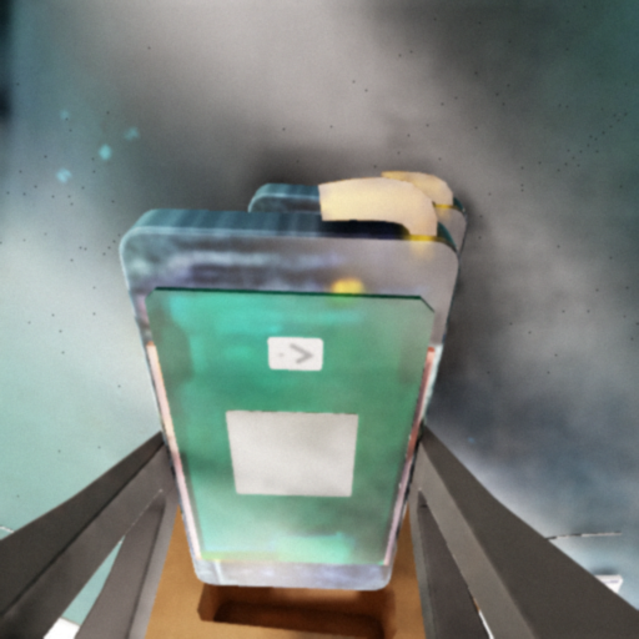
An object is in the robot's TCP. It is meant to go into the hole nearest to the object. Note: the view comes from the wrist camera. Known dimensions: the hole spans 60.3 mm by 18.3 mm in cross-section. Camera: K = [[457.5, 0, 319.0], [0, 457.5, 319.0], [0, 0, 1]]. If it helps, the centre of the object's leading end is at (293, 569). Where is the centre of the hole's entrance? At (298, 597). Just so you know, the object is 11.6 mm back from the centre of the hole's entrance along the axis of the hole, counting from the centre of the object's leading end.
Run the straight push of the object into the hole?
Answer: No. Twist the object 3° clockwise, as seen from its tail end. Move the object 2 mm right and 3 mm to the near side. Then slide it straight in.
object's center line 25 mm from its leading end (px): (293, 521)
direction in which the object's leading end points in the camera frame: [-0.03, 0.83, 0.56]
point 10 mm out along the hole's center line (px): (299, 581)
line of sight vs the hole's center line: 24°
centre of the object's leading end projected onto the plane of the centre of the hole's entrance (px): (293, 588)
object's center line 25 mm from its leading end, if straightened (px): (294, 522)
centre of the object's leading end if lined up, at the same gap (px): (299, 579)
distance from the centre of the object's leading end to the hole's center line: 3 mm
